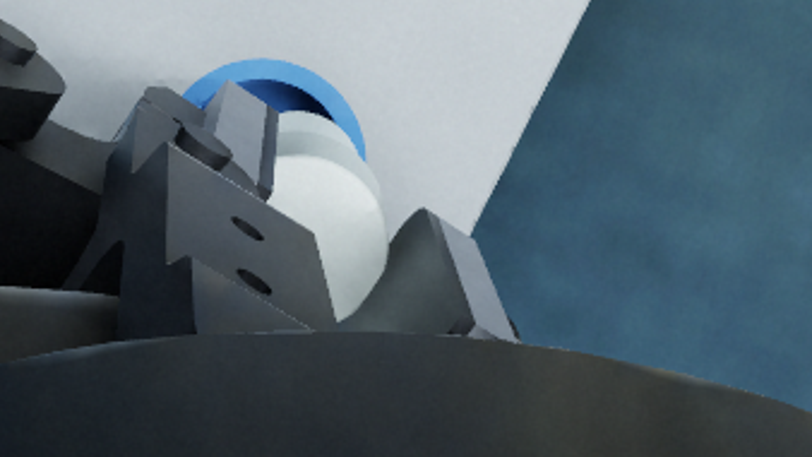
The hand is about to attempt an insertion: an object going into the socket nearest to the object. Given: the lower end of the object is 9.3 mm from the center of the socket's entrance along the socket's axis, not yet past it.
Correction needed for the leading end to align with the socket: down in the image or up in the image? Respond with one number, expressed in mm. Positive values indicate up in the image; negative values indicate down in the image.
-0.5

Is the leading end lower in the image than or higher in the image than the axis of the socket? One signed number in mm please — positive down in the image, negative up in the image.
-0.5

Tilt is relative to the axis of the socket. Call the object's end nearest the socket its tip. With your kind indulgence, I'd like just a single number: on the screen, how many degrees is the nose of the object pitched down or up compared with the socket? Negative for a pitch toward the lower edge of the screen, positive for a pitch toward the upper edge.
+4°

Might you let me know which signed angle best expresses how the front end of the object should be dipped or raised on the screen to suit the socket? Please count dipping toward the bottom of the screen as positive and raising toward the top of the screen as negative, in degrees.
+4°

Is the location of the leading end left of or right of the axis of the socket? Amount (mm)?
right, 4.7 mm

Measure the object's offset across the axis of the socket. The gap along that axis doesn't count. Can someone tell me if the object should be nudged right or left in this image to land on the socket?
It should be nudged left.

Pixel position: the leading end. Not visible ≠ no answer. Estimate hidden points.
[296, 172]

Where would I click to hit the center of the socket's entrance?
[261, 162]

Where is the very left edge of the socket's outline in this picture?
[178, 161]

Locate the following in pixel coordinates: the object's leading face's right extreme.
[360, 172]

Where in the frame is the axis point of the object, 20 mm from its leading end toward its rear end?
[296, 218]

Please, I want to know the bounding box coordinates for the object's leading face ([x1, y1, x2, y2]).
[231, 109, 360, 234]

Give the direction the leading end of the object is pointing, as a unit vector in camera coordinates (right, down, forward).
[0.01, -0.20, 0.98]

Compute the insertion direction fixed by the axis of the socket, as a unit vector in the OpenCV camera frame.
[0.01, -0.12, 0.99]

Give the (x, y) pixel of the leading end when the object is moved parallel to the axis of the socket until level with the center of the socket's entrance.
[296, 158]

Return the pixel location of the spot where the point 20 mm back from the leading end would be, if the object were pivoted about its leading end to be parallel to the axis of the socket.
[295, 205]
